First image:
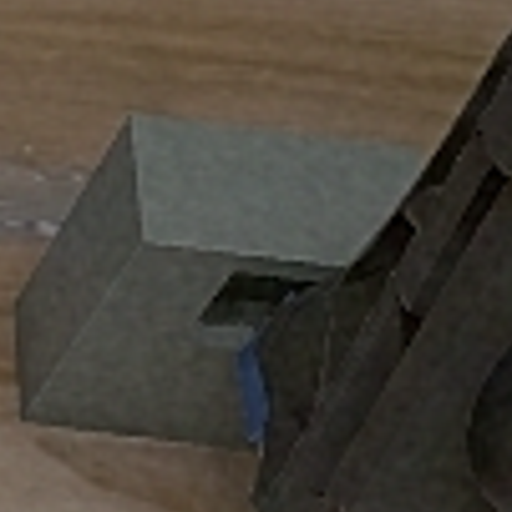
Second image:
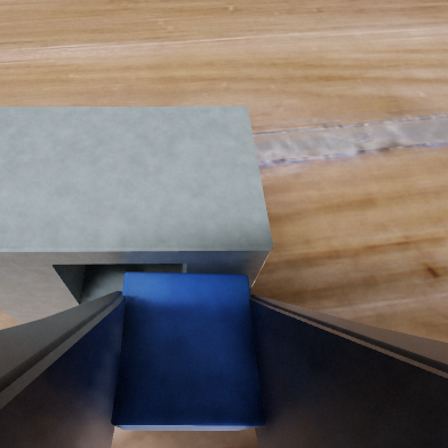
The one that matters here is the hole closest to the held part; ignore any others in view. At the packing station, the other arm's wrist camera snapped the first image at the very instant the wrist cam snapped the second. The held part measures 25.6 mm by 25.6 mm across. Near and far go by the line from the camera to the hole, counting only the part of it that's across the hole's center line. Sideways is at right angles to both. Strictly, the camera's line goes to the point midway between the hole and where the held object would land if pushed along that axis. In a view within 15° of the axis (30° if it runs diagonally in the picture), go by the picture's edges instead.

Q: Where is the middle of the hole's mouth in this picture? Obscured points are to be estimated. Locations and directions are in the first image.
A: (265, 315)
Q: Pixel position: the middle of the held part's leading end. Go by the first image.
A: (320, 330)
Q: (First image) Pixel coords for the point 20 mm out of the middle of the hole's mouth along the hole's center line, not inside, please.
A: (276, 385)
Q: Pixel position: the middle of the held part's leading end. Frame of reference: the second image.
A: (183, 293)
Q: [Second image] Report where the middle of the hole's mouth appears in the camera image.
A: (126, 287)
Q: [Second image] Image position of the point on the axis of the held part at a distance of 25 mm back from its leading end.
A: (184, 424)
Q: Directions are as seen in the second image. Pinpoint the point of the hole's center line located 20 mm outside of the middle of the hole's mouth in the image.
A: (118, 388)
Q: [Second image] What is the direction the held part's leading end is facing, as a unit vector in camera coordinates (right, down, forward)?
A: [0.00, -0.79, 0.61]
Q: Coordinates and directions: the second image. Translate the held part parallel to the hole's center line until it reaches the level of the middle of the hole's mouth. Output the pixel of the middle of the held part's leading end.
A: (182, 289)
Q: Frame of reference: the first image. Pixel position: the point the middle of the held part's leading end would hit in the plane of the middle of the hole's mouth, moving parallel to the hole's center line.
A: (319, 327)
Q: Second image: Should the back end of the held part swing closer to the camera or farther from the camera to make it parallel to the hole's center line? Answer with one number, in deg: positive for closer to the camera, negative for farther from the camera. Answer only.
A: -0.8
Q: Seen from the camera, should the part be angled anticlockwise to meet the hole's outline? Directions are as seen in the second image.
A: Yes
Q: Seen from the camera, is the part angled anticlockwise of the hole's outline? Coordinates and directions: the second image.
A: No
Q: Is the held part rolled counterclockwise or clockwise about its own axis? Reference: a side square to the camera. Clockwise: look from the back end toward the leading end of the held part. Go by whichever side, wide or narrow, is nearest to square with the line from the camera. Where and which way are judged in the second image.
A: clockwise
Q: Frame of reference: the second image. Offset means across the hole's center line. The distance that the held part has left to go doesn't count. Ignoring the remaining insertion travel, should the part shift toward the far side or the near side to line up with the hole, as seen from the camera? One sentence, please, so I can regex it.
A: It should shift toward the near side.
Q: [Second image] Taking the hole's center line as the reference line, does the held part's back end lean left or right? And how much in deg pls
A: left, 0.9°
